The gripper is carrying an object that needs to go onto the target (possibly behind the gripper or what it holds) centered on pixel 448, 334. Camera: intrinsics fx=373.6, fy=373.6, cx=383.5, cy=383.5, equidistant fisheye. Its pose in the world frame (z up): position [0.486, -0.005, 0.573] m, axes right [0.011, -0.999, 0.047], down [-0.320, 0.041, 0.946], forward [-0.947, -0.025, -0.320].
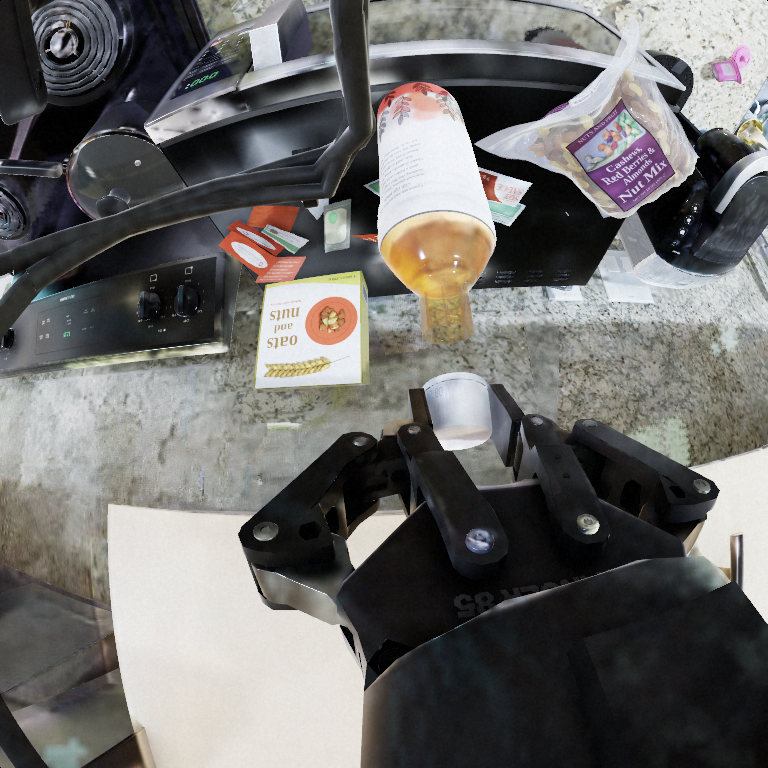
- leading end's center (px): (454, 390)
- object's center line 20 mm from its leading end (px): (458, 429)
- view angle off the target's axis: 64.7°
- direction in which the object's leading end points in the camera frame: [0.00, -0.86, 0.52]
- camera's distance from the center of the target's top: 18.5 cm
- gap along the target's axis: 28.8 mm
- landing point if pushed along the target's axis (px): (447, 333)
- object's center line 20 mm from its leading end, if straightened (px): (458, 432)
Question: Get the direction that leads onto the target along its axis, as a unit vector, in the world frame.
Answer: [0.00, 0.00, -1.00]
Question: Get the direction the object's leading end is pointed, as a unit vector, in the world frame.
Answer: [-0.21, -0.05, -0.98]
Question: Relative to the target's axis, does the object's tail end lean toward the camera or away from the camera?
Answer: toward
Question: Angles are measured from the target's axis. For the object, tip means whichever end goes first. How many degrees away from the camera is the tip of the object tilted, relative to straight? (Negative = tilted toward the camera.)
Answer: 12.6°
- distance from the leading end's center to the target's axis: 0.9 mm
